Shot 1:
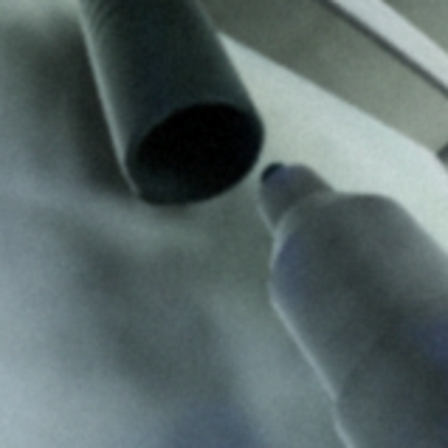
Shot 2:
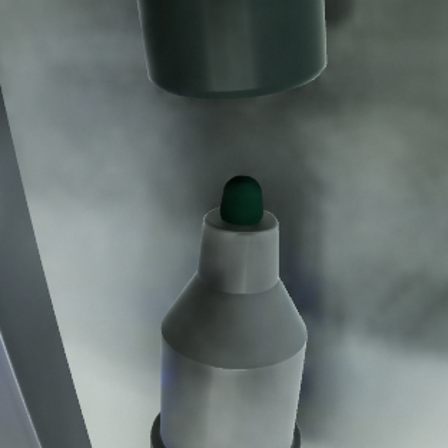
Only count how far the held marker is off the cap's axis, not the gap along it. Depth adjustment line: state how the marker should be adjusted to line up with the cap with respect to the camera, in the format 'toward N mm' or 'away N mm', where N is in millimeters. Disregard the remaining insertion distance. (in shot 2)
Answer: away 7 mm
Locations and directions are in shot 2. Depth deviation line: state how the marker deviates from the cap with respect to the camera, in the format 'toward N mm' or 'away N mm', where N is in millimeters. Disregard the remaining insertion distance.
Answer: toward 7 mm
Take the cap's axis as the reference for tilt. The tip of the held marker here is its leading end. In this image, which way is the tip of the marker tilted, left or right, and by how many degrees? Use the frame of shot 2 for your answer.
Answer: Right, 7 degrees
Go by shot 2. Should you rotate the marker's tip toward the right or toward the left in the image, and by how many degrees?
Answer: Toward the left, 7°
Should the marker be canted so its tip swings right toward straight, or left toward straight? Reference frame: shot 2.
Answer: Left
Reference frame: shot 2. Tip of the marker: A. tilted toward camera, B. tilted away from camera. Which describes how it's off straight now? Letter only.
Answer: B
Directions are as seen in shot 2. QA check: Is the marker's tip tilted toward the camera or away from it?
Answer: The tip is tilted 9° away from the camera.
